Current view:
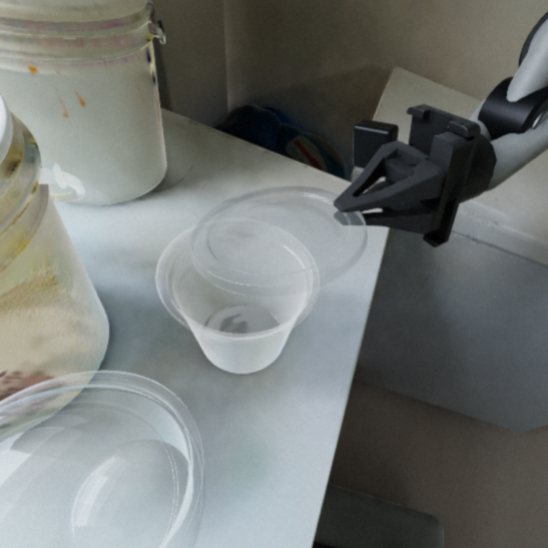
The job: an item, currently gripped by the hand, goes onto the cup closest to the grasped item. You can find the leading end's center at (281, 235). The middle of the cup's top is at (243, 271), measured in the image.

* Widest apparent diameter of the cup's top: 164 px
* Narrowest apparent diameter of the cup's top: 123 px
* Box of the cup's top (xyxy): [155, 217, 319, 340]
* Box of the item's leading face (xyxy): [191, 192, 367, 297]
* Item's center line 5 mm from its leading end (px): (280, 229)
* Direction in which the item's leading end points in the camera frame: [0.01, 0.66, 0.75]
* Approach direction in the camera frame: [-0.25, 0.53, 0.81]
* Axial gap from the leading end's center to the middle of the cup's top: 30 mm
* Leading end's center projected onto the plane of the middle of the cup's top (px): (278, 262)
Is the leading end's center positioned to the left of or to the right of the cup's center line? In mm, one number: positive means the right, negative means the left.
26
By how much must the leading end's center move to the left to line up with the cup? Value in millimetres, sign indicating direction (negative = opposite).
26
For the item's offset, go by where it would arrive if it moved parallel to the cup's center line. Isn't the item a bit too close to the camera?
No
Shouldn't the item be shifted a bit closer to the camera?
Yes
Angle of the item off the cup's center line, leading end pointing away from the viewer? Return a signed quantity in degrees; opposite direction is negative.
-10
